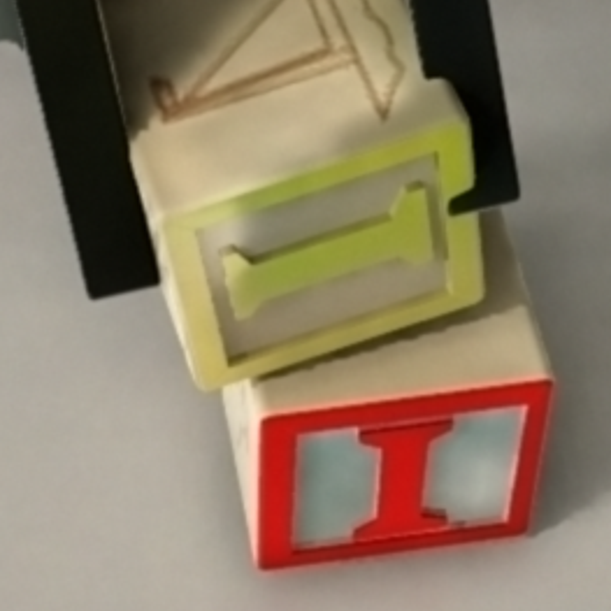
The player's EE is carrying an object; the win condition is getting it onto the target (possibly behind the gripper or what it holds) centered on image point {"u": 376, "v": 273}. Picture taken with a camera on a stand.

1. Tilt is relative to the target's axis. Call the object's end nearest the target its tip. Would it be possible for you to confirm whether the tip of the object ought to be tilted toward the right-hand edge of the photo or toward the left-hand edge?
It ought to be tilted toward the left-hand edge.
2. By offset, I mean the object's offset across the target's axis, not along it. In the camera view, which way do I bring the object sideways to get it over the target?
To the right
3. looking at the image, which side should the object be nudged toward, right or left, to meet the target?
right
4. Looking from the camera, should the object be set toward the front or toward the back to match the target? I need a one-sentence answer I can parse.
It should be set toward the front.
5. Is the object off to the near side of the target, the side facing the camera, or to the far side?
far
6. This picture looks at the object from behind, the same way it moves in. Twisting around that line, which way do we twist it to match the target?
Clockwise.
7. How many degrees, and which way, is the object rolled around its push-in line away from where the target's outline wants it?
8° counterclockwise.
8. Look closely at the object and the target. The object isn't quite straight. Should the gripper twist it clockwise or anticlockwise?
clockwise
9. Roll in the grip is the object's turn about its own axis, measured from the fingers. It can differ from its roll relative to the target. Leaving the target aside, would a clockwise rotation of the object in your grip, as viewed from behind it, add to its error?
No
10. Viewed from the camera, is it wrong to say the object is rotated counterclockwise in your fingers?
No
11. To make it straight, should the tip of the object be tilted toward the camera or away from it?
The tip should be tilted 2° toward the camera.
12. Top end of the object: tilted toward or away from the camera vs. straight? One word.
toward
